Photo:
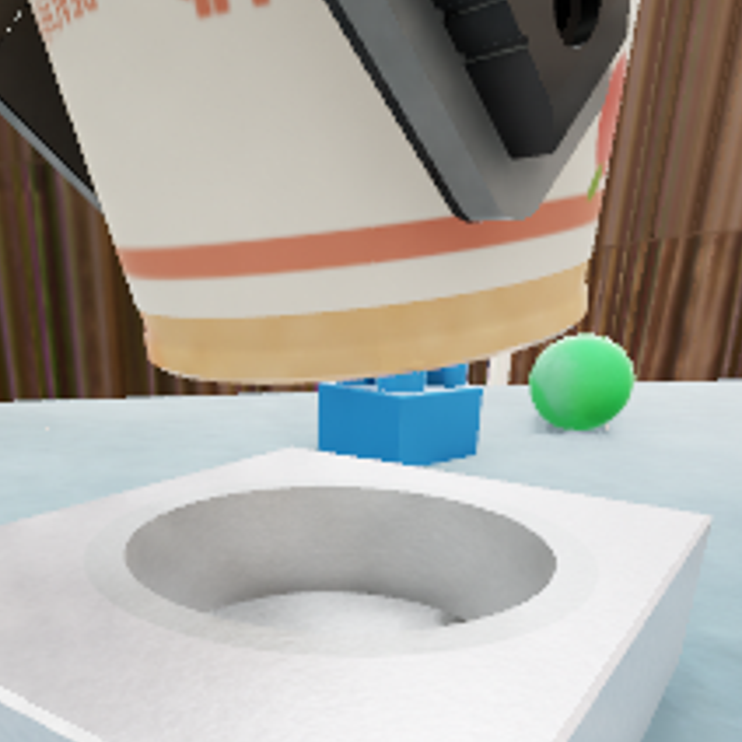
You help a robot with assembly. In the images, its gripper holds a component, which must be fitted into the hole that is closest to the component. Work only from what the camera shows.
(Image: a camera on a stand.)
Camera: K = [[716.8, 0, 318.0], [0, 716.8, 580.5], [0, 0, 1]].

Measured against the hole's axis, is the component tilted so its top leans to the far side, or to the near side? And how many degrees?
near side, 7.1°

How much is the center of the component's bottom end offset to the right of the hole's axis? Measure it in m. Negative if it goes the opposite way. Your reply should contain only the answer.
0.003

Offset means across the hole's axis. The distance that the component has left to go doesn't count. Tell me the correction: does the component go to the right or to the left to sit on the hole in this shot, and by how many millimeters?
To the left, 3 millimeters

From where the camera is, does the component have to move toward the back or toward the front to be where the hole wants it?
back

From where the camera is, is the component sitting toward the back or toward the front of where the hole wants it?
front

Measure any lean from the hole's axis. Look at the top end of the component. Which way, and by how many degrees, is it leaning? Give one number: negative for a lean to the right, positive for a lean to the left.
+6.9°

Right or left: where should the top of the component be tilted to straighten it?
right
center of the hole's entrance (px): (339, 539)
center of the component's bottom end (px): (361, 328)
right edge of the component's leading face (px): (578, 304)
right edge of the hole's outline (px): (550, 546)
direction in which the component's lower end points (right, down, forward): [0.11, 0.87, 0.48]
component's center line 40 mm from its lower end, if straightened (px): (371, 51)
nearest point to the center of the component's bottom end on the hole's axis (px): (345, 326)
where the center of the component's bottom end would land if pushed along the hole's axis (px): (353, 548)
